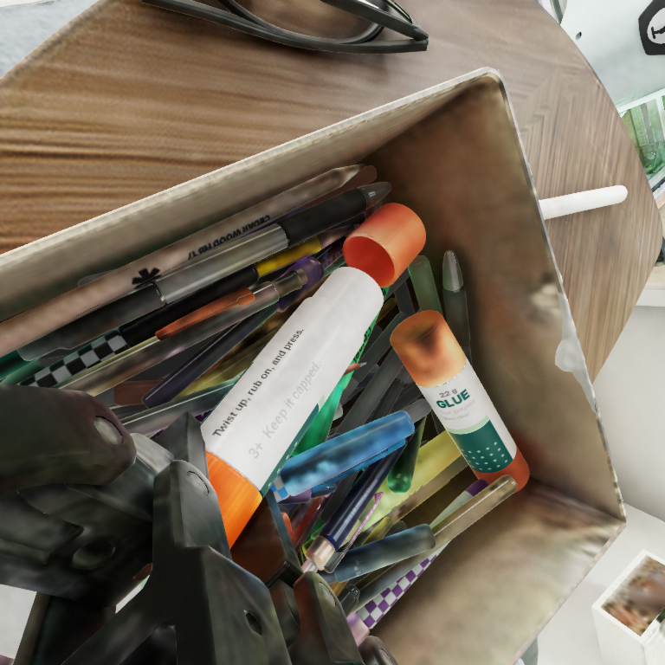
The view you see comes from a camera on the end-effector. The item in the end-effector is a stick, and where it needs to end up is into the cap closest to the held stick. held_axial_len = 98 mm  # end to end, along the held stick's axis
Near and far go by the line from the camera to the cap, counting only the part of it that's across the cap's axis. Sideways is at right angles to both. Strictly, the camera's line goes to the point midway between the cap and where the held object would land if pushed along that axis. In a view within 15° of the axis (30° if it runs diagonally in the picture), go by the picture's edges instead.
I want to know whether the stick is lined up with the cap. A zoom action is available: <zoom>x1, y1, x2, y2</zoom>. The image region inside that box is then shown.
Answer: <zoom>180, 190, 510, 520</zoom>
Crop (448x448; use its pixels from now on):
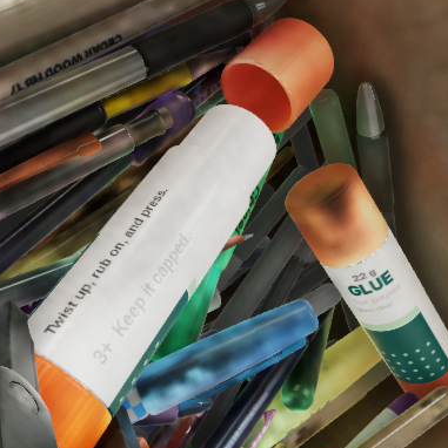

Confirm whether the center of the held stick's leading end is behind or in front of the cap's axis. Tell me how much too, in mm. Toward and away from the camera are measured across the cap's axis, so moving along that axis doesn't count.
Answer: behind, 0.1 mm

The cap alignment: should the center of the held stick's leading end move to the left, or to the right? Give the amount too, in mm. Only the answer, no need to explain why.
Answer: left, 4.3 mm

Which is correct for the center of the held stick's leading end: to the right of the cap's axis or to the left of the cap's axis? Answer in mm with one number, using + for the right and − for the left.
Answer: 4.3

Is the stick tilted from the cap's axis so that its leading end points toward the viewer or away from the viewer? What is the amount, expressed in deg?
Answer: away, 5°

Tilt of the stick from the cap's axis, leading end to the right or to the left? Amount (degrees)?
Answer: left, 5°

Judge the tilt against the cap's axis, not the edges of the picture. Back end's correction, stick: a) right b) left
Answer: b

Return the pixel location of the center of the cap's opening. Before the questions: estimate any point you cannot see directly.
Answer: (256, 98)

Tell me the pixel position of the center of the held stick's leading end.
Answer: (238, 138)

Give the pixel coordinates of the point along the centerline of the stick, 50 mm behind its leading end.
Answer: (140, 270)

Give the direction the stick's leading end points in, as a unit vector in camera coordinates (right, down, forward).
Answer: [0.49, -0.68, 0.54]

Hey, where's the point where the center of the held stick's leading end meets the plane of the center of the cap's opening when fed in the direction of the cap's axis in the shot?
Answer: (266, 108)
